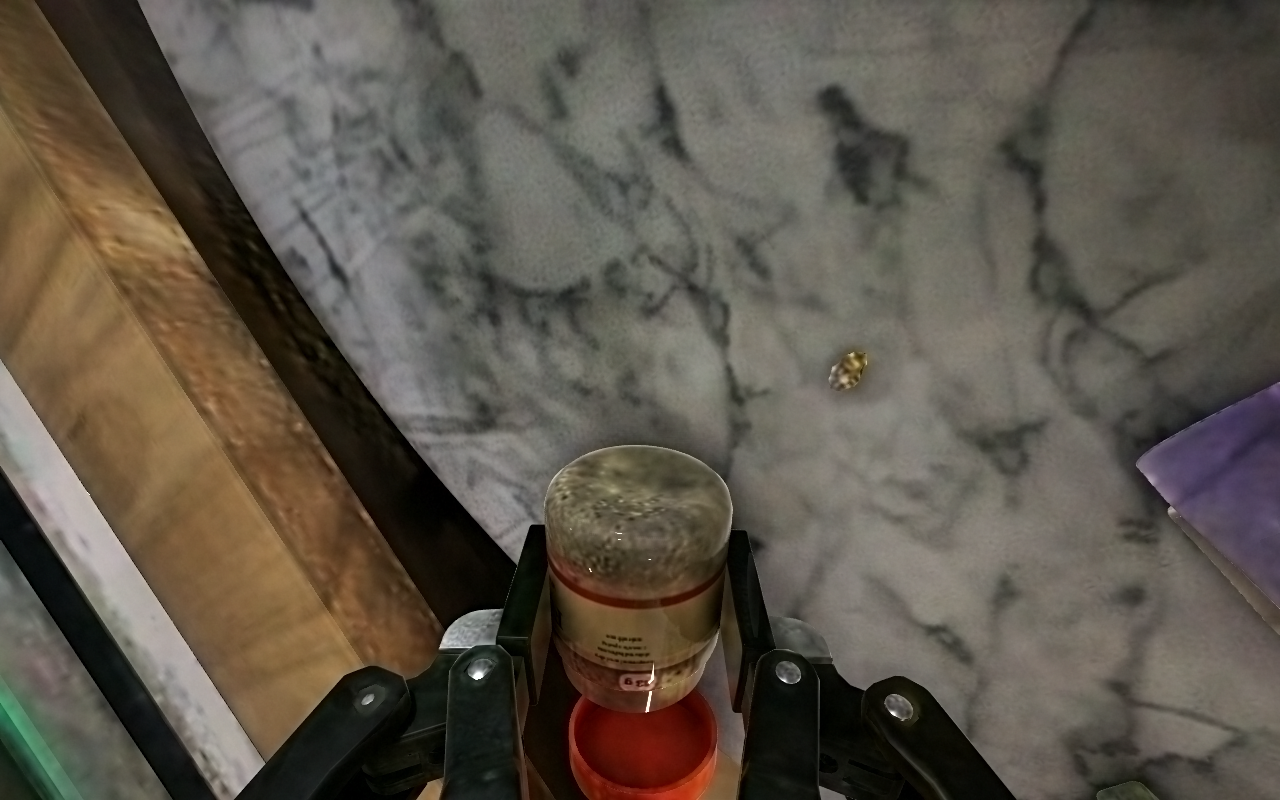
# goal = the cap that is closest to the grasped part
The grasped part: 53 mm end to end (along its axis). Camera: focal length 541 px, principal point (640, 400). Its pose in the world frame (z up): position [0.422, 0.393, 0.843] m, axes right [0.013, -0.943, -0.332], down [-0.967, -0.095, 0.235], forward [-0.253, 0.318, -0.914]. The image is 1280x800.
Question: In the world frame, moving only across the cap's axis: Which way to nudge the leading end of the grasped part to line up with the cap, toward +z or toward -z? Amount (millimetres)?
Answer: -z, 2 mm

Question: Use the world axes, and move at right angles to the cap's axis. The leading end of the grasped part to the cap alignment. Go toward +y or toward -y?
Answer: -y

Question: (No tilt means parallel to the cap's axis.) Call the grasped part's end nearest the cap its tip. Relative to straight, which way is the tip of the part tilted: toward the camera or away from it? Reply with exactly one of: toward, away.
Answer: away

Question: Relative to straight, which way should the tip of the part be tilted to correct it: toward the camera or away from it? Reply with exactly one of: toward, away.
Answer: toward

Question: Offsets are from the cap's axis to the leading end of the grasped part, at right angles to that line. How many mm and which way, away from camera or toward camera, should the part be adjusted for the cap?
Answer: 2 mm away from the camera.

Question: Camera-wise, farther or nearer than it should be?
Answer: Nearer

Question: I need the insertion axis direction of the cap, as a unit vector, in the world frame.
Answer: [-1.00, 0.00, -0.01]

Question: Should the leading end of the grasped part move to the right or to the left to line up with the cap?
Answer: Right

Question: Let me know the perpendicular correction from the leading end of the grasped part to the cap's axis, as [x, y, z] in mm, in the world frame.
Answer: [0.0, -2.1, -2.3]

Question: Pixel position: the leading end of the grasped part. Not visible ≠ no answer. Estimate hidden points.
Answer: (634, 647)

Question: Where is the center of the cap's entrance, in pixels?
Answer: (643, 723)

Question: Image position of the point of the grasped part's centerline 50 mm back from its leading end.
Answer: (639, 492)

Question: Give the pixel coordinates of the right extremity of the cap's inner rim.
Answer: (712, 724)

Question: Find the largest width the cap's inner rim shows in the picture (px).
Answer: 139 px

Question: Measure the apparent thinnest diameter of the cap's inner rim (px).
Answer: 116 px

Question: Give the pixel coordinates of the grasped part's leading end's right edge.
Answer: (705, 649)

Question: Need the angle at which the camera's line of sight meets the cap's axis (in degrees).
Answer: 44°

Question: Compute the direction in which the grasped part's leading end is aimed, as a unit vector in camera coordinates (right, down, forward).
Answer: [-0.03, 0.92, 0.39]

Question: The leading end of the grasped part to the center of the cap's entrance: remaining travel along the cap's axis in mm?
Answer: 27 mm

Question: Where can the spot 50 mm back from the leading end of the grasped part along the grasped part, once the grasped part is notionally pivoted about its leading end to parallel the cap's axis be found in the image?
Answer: (635, 479)

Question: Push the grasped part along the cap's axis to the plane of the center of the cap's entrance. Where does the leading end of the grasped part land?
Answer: (633, 727)
